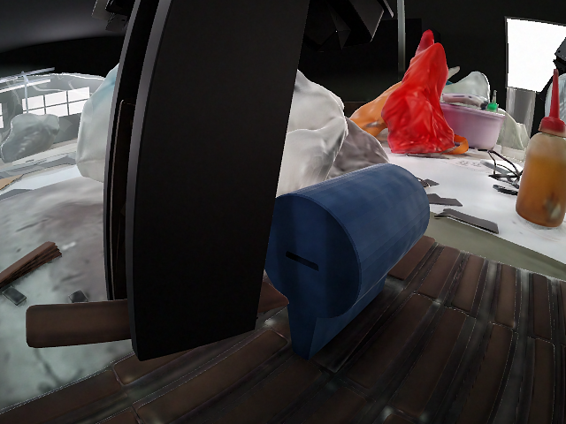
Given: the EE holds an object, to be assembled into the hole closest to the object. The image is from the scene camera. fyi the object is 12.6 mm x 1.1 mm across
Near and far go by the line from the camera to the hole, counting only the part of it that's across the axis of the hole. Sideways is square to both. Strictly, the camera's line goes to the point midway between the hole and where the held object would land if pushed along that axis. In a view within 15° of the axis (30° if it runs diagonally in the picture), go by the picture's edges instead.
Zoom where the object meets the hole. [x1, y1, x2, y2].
[250, 200, 370, 320]
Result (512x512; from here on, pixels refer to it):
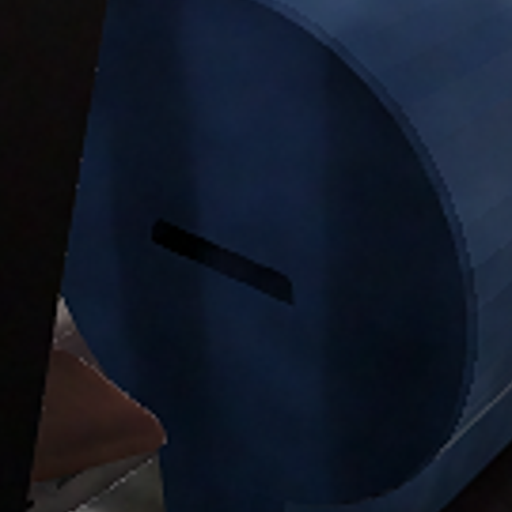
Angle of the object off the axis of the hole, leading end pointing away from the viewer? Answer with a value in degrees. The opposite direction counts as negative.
10
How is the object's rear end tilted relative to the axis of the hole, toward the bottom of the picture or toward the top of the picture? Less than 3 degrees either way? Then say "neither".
up
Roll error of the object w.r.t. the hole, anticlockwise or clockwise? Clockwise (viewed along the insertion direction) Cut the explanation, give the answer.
clockwise
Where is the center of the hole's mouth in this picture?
(220, 259)
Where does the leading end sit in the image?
(117, 388)
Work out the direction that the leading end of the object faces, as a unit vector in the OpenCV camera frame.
[0.71, 0.03, 0.70]
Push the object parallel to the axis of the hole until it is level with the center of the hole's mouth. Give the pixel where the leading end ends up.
(237, 314)
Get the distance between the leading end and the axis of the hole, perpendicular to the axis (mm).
4.4
